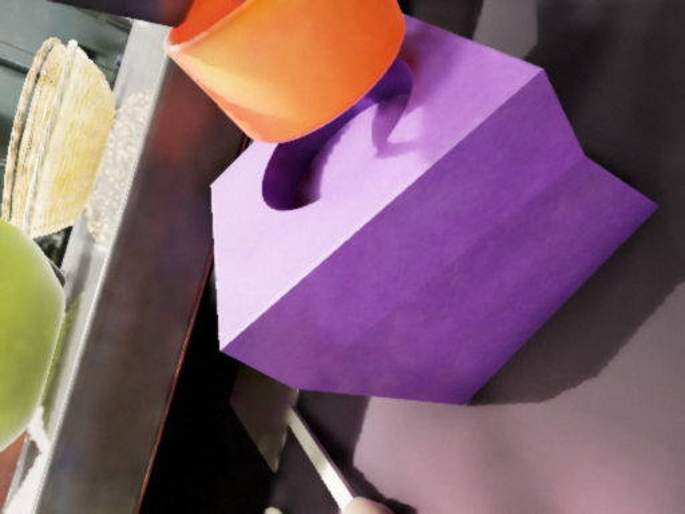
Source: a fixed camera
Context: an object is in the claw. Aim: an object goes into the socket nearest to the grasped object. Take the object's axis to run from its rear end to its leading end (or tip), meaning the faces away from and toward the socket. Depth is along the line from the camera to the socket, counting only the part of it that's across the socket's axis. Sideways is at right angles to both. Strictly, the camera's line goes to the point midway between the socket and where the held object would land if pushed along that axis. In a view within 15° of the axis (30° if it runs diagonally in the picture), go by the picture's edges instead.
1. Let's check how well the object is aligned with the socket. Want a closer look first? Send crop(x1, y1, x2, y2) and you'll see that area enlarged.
crop(160, 0, 500, 340)
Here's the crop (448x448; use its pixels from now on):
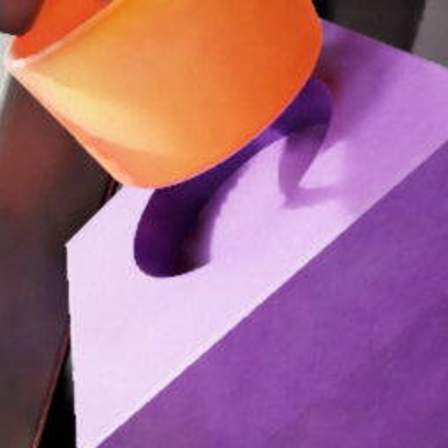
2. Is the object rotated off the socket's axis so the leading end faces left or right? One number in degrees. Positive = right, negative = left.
-6
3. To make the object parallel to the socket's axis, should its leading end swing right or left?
Right
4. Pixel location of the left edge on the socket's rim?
(134, 260)
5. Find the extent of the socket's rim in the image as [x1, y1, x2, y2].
[133, 76, 331, 277]
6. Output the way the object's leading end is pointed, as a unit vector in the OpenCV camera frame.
[0.52, 0.56, 0.64]
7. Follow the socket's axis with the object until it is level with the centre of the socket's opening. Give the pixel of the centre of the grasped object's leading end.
(243, 137)
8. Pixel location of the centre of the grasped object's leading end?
(214, 104)
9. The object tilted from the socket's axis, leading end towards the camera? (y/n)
No
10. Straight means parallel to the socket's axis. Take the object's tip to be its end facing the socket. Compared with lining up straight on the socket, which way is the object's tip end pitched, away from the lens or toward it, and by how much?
Away from the lens, 3°
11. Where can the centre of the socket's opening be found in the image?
(223, 173)
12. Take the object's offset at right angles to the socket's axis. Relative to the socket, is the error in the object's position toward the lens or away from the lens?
Away from the lens
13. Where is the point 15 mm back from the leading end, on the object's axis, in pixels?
(176, 46)
